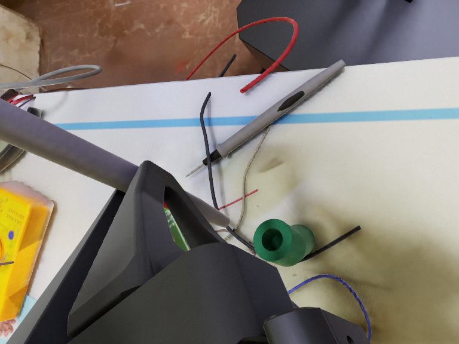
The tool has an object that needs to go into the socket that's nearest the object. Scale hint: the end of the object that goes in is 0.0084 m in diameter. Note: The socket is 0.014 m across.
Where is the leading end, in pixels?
(225, 222)
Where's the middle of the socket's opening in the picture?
(271, 239)
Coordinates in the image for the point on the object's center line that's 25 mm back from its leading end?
(194, 207)
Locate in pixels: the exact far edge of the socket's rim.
(262, 235)
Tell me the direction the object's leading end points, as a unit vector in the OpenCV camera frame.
[0.56, 0.37, 0.74]
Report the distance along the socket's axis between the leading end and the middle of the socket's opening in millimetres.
46.5 mm
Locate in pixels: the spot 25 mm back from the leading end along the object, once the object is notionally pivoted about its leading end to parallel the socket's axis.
(197, 209)
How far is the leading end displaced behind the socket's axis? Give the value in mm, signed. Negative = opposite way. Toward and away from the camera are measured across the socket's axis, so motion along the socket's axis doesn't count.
5.4
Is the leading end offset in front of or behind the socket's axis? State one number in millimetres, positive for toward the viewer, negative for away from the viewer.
-5.4
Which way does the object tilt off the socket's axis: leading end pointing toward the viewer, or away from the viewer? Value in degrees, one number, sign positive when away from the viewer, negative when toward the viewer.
-5
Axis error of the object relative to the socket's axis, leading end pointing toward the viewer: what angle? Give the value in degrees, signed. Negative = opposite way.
5
